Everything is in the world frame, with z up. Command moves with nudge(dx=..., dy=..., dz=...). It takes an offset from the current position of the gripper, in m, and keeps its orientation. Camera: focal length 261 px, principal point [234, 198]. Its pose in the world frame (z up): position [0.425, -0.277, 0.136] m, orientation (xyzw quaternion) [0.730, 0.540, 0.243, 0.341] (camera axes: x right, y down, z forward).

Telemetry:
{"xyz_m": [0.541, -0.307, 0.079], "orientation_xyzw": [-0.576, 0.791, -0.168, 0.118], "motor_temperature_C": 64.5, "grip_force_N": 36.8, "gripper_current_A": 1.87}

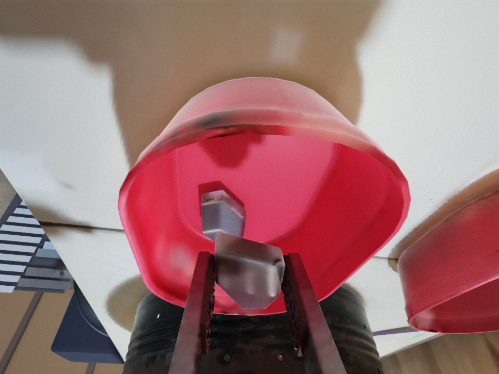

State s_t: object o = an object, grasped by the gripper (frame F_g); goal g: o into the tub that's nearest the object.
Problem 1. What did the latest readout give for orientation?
[-0.576, 0.791, -0.168, 0.118]
